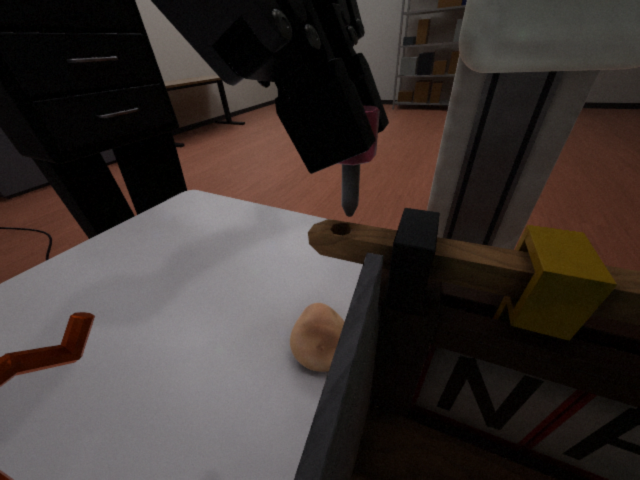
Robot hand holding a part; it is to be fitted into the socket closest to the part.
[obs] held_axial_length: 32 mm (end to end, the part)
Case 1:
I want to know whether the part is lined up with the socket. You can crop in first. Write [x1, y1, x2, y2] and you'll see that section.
[300, 150, 420, 270]
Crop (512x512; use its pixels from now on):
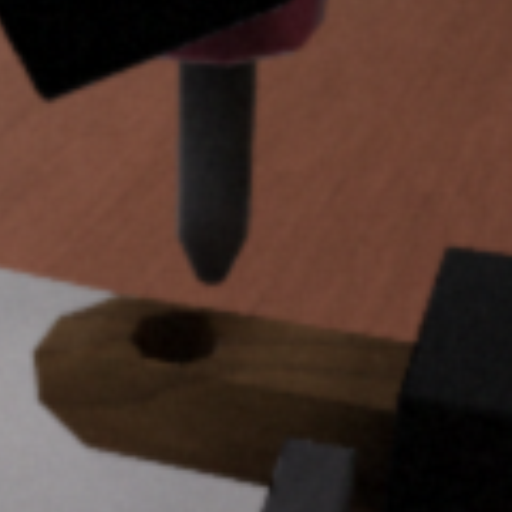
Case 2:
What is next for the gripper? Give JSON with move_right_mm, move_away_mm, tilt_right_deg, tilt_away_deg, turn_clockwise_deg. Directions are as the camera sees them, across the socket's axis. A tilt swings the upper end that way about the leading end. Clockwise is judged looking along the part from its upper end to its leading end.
{"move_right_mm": -2.5, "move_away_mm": -5.9, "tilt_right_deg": -1, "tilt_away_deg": -1, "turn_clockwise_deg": 0}
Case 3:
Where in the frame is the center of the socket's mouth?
(177, 336)
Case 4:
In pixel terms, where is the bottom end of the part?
(211, 280)
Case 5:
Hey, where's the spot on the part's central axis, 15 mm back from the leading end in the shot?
(217, 92)
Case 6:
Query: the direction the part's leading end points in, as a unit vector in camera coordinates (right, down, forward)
[0.04, 0.82, 0.57]
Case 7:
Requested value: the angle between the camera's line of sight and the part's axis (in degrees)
60°
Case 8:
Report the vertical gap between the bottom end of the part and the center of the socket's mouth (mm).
1 mm
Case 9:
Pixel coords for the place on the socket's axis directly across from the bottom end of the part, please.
(177, 322)
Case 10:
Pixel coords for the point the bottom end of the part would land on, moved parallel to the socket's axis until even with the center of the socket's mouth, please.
(211, 293)
